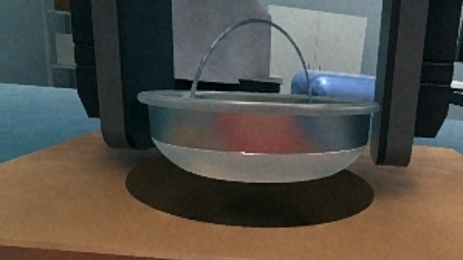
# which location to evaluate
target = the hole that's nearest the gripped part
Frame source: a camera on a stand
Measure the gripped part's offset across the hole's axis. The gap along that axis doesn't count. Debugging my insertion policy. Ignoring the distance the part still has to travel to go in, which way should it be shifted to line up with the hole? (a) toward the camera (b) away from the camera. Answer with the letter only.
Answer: a

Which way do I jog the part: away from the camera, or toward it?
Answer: toward

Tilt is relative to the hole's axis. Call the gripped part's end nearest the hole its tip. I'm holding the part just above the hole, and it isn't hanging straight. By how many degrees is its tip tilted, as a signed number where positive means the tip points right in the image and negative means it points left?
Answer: 3°

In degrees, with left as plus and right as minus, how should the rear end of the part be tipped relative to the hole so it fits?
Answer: -3°

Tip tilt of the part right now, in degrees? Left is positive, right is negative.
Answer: -3°

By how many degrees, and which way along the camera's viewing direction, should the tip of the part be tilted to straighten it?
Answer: 4° away from the camera

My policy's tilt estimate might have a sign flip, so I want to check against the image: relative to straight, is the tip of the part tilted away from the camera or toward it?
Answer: The tip is tilted toward the camera.

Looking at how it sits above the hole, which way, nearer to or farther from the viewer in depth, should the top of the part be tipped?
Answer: Toward the viewer

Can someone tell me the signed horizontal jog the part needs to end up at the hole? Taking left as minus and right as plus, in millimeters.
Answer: -1.3 mm

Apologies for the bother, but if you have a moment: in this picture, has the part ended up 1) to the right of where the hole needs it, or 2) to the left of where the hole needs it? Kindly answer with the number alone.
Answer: 1

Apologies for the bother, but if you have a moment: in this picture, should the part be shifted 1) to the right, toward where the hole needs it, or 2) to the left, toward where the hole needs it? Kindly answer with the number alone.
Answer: 2
